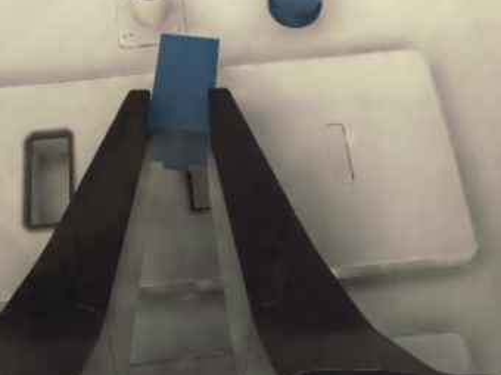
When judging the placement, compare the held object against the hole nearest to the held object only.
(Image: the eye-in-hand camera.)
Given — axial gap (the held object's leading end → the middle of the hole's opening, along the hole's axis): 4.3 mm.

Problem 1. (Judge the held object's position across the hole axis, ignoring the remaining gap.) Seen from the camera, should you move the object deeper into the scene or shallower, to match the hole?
Shallower
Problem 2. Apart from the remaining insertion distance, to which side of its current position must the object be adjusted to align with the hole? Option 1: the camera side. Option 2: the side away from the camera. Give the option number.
1
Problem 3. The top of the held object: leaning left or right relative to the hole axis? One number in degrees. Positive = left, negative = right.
-1
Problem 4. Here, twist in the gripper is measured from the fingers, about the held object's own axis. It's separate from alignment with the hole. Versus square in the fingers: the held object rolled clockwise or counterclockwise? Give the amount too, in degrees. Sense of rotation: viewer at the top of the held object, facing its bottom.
Clockwise, 7°
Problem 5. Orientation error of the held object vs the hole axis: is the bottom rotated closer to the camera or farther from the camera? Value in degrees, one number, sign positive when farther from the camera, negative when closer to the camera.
-1
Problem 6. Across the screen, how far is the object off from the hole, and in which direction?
6.7 mm to the left
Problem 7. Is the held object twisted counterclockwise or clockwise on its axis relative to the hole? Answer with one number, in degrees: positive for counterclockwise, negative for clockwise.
-12
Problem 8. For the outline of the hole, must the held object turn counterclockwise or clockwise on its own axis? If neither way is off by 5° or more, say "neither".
Counterclockwise
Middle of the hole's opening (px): [215, 162]
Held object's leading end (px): [185, 135]
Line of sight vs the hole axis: 21°
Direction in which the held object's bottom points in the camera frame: [-0.01, 0.55, 0.83]
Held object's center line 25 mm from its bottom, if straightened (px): [182, 86]
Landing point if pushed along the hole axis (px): [185, 143]
